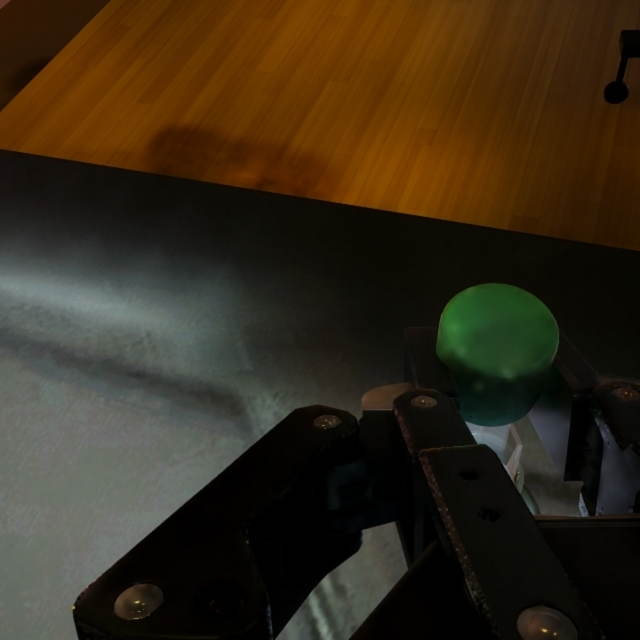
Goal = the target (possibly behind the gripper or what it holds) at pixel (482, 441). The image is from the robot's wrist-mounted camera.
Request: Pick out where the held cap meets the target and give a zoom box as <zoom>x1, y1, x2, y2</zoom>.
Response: <zoom>380, 270, 600, 490</zoom>
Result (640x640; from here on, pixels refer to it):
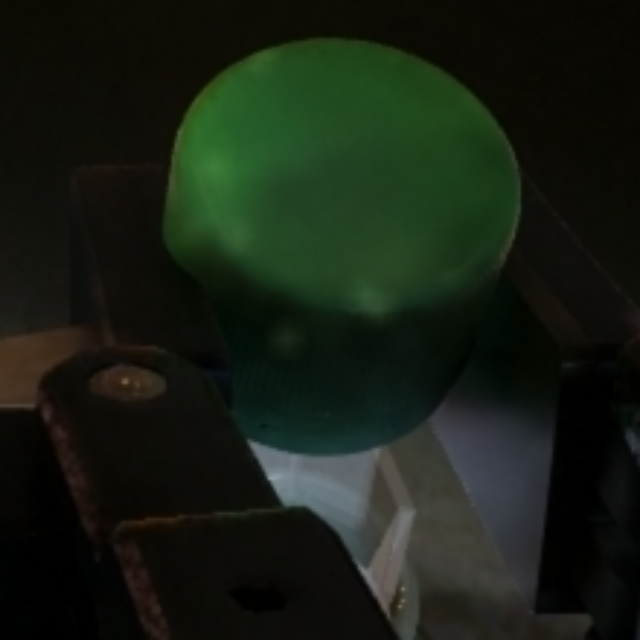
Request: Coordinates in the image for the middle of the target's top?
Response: [298, 498]
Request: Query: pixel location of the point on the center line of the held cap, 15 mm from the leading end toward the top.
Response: [332, 222]
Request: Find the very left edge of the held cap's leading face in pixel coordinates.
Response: [155, 295]
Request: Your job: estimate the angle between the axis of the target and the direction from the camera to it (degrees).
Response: 26
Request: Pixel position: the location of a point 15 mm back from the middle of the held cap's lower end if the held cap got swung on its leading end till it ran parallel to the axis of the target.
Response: [318, 223]
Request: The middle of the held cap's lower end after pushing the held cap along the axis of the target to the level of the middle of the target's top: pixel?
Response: [288, 463]
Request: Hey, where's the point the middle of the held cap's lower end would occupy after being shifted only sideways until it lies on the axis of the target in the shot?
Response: [316, 360]
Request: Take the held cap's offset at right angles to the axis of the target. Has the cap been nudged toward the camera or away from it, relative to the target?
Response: Away from it
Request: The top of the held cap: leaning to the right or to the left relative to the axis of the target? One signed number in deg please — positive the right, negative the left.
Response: 4
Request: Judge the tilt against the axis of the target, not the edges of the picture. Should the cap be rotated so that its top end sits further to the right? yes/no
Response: no
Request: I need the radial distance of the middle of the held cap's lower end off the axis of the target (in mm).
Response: 3.6
